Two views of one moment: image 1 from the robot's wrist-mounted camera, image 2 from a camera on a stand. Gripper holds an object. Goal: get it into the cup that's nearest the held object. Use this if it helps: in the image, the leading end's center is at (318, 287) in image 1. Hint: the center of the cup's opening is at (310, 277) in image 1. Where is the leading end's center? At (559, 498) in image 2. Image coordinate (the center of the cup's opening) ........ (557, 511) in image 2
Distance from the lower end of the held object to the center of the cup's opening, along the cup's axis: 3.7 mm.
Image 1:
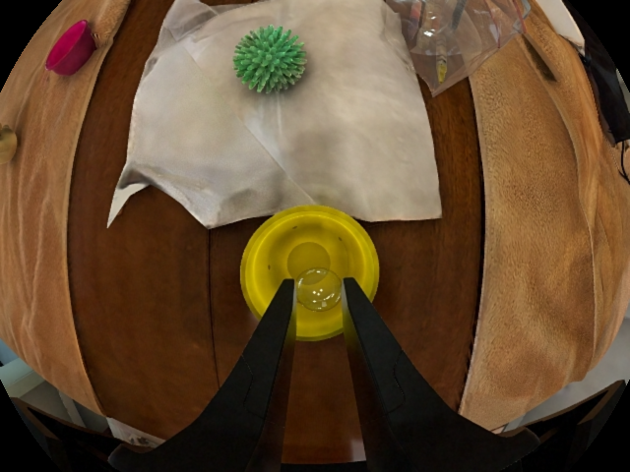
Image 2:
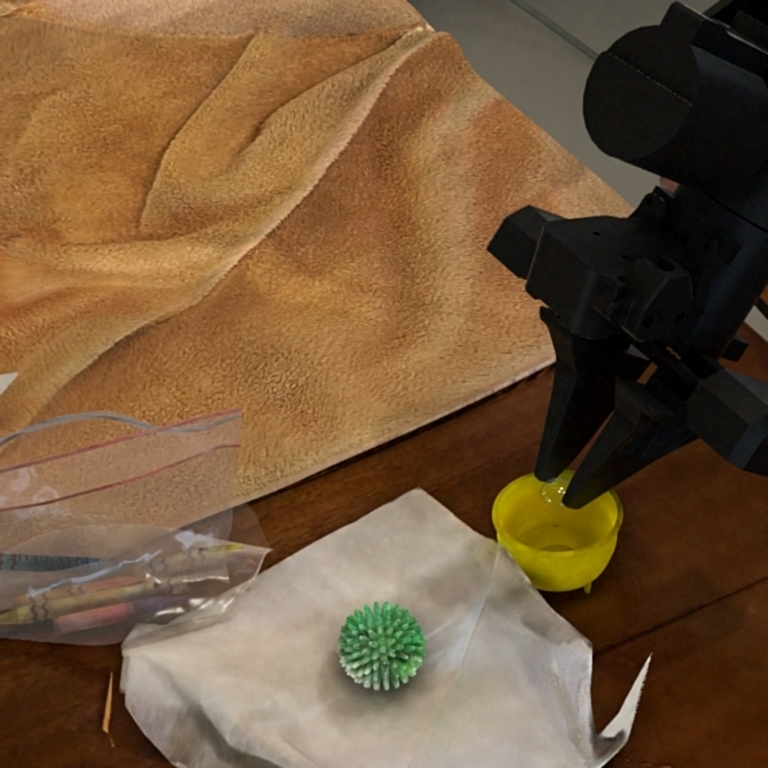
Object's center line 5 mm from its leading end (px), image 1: (319, 292)
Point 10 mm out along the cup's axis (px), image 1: (311, 283)
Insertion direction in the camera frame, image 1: [-0.05, -0.04, 1.00]
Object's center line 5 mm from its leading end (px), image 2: (560, 489)
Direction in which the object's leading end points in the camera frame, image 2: [-0.08, 0.84, 0.54]
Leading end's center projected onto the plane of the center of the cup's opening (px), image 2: (559, 504)
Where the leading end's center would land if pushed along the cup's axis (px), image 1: (317, 284)
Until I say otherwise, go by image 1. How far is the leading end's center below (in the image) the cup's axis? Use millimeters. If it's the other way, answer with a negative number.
3
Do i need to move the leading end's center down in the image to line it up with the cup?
No
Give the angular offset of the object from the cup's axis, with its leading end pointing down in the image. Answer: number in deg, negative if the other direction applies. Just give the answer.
-10
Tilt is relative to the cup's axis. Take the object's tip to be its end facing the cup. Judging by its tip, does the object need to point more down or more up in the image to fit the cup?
down
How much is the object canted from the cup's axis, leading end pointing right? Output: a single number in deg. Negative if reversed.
-1
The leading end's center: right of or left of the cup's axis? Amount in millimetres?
Right, 3 mm
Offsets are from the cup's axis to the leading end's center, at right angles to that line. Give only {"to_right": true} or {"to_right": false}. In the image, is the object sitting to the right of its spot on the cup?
{"to_right": true}
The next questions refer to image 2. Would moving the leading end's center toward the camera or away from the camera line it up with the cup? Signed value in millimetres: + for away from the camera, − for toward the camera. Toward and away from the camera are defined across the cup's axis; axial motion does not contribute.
-4
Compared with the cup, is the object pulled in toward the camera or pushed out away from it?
Pushed out
